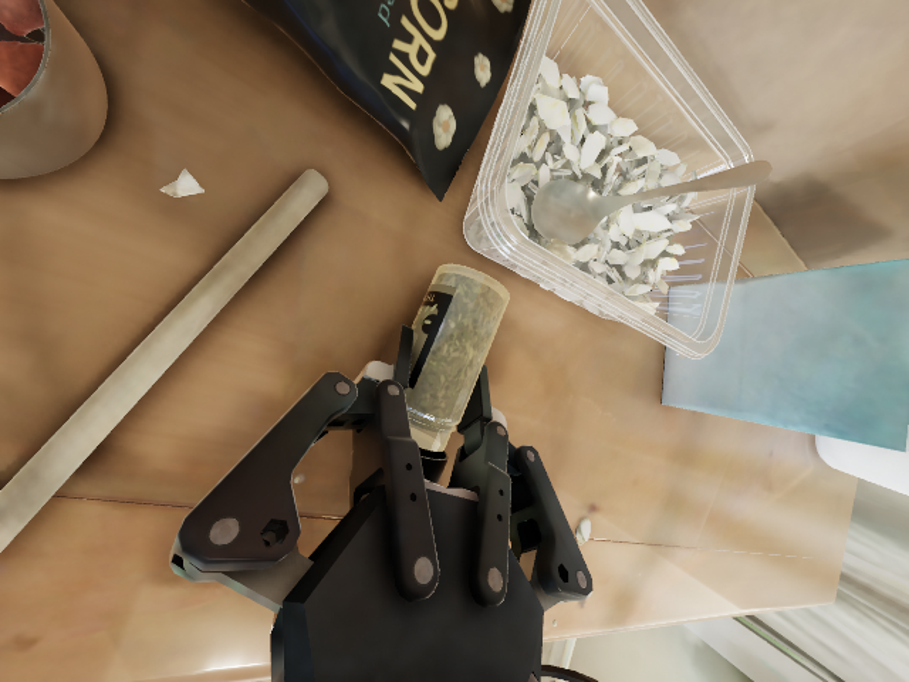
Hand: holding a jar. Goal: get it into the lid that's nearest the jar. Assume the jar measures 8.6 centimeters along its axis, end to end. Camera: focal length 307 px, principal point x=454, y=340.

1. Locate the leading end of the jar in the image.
x=410, y=434

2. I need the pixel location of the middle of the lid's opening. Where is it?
x=406, y=440

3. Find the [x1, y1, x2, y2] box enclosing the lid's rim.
[365, 423, 445, 459]

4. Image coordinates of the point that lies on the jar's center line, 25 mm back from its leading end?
x=429, y=388

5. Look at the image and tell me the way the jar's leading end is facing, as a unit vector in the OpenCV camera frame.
[-0.38, 0.92, -0.12]

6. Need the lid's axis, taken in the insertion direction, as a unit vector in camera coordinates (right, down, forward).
[-0.37, 0.92, -0.14]

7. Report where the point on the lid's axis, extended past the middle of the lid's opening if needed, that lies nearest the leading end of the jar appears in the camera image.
x=408, y=435

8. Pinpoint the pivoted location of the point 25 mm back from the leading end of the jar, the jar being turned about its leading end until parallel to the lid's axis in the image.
x=428, y=387

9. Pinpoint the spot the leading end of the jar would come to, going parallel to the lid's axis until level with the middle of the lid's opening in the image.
x=408, y=439

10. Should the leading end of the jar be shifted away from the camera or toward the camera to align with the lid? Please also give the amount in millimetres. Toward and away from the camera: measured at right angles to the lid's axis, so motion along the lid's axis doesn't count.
Unclear from this view: probably between 6.0 mm toward and 8.0 mm away. A closer look or another angle would help.

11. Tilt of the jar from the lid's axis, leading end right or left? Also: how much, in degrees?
1 degree left

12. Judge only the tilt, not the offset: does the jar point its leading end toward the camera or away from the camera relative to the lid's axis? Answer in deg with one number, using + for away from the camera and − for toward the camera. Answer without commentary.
+1
